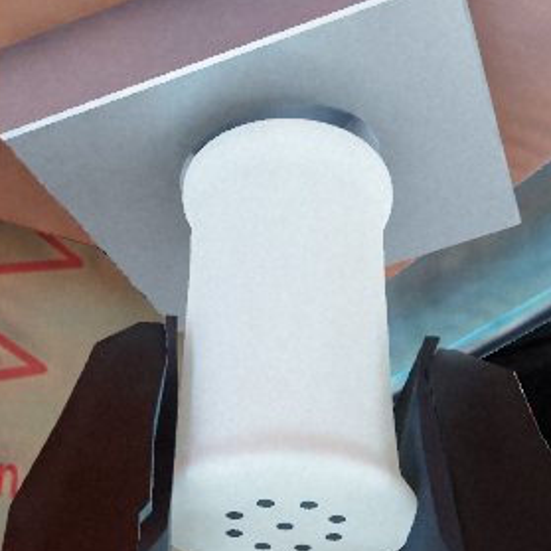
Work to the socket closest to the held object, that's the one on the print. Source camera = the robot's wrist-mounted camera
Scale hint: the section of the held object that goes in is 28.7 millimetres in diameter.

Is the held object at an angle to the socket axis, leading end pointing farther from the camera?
Yes

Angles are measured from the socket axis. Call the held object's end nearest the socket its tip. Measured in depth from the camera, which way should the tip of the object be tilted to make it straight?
Toward the camera

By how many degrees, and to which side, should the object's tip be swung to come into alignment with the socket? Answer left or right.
10 degrees, left

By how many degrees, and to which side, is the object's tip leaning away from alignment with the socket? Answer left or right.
10 degrees, right

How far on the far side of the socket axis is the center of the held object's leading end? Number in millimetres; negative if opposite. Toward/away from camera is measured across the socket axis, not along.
-6

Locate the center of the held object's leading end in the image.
(287, 188)

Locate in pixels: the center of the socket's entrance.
(280, 171)

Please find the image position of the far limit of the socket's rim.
(292, 225)

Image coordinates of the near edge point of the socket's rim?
(265, 108)

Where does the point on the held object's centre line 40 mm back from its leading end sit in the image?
(285, 449)

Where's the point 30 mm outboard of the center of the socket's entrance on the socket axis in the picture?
(321, 350)

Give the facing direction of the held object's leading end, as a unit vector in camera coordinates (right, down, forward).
[0.03, -0.77, 0.64]

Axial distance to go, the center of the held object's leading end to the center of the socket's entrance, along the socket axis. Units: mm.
8 mm

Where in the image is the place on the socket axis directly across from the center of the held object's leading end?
(290, 213)
